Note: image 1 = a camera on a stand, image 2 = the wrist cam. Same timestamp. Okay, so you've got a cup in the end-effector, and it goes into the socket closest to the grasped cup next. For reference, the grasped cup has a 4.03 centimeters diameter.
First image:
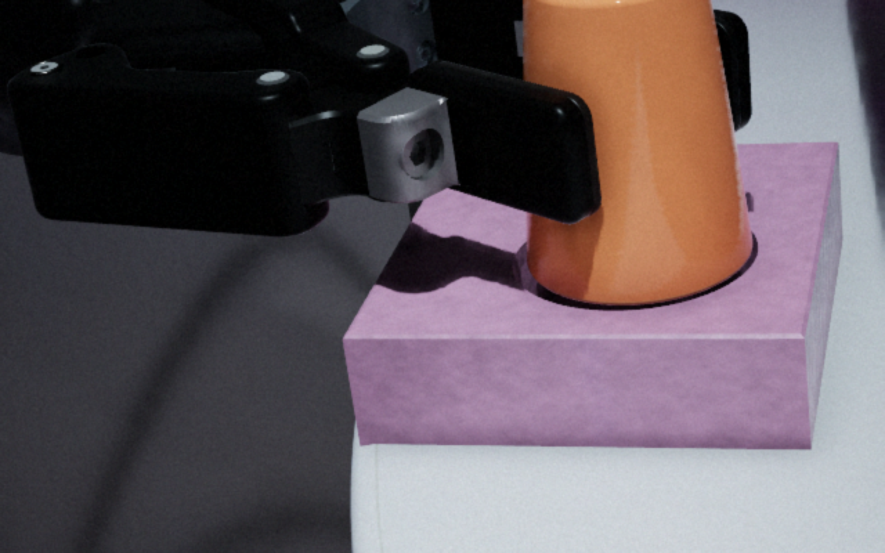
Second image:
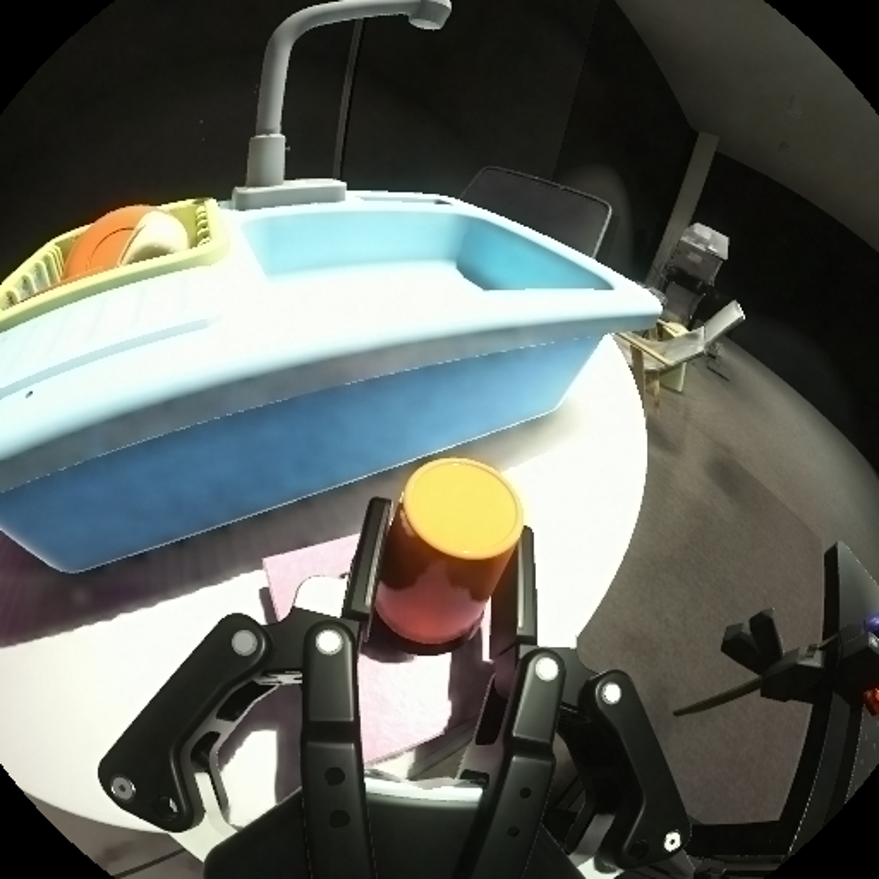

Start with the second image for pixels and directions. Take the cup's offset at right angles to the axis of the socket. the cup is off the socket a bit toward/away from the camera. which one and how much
away, 2 mm
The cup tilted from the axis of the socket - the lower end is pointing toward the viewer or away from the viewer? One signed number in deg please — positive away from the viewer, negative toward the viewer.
-1
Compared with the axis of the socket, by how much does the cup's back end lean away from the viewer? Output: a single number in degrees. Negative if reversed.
1
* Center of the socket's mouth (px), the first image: x=634, y=254
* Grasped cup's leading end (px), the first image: x=639, y=252
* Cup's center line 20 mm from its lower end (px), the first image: x=629, y=151
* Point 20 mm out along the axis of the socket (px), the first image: x=624, y=152
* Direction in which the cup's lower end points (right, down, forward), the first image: [0.13, 0.88, 0.45]
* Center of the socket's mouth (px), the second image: x=424, y=596
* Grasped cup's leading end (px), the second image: x=428, y=590
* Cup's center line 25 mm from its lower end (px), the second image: x=442, y=557
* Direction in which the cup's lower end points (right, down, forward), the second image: [-0.19, 0.72, 0.67]
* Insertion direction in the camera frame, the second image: [-0.17, 0.71, 0.69]
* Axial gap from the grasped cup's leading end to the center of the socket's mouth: 1 mm
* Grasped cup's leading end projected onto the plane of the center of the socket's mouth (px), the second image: x=428, y=591
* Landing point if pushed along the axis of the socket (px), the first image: x=640, y=259
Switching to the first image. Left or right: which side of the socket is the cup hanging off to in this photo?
right
